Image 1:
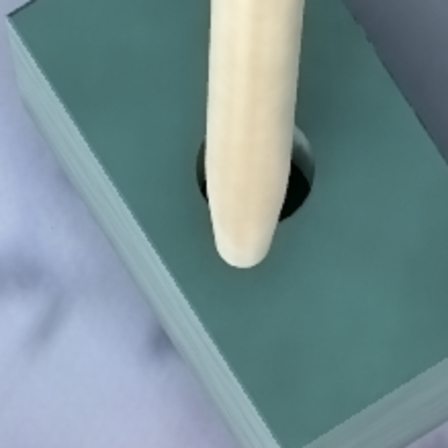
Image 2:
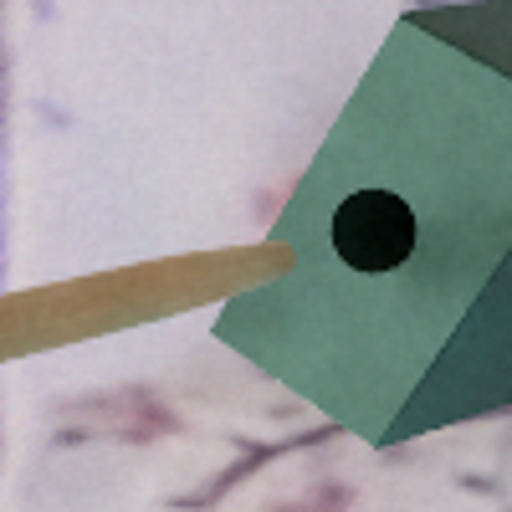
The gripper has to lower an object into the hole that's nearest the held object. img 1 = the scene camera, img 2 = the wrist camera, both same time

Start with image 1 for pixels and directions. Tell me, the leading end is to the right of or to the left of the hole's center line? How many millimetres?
left, 0.9 mm

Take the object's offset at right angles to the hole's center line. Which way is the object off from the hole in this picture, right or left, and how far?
Left, 0.9 mm

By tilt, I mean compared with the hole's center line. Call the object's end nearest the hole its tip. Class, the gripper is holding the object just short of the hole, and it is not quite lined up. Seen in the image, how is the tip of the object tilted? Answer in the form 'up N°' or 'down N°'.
down 4.1°

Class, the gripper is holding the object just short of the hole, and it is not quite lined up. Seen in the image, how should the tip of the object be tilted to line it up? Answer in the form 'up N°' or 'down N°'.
up 4.1°

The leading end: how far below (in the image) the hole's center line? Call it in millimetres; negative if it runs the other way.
+6.2

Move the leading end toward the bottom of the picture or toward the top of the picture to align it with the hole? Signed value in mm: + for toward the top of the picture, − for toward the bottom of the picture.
+6.2

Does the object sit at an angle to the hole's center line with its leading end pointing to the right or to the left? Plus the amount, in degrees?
left, 1.0°

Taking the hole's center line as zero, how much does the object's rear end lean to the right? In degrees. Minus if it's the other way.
+1.0
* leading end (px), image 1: (242, 244)
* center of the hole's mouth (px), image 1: (255, 168)
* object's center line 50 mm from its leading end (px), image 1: (253, 68)
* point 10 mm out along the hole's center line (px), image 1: (255, 145)
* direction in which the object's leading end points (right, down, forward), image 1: [0.02, 0.25, 0.97]
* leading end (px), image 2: (281, 258)
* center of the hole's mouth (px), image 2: (373, 231)
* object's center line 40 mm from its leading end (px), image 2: (66, 312)
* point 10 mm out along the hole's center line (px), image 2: (318, 244)
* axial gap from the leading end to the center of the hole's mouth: 5.8 mm
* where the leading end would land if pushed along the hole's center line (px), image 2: (312, 250)
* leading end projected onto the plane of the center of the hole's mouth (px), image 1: (243, 256)

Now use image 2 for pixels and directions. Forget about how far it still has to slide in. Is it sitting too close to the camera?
No
